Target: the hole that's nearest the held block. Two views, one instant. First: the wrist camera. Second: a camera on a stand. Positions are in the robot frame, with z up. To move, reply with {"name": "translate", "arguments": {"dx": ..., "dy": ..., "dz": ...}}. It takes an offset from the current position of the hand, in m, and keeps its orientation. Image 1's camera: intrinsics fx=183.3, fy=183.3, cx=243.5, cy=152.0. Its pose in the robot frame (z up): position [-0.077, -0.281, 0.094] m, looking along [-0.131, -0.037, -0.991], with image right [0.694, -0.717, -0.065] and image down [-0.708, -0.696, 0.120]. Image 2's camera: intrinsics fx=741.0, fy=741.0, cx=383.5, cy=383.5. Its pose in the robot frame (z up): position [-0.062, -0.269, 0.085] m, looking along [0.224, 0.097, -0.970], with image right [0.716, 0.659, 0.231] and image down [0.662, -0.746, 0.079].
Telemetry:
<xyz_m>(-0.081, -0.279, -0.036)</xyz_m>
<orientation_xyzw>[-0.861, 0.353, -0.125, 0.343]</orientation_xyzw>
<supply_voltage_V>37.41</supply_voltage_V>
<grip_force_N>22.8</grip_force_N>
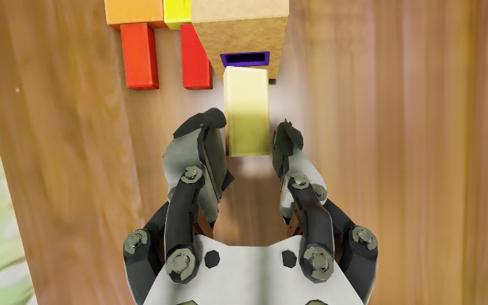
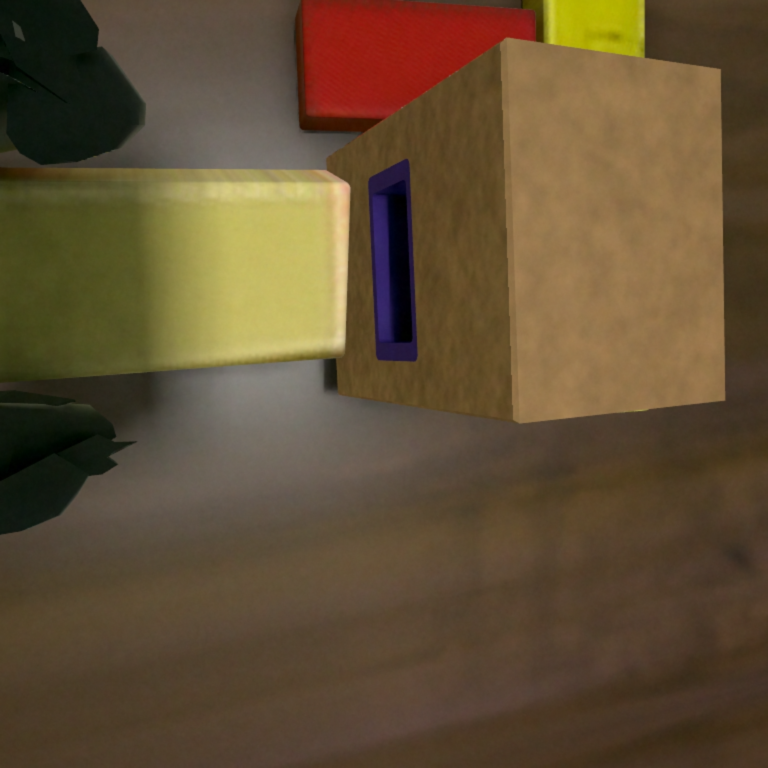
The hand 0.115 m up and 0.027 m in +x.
{"name": "translate", "arguments": {"dx": 0.027, "dy": 0.000, "dz": 0.115}}
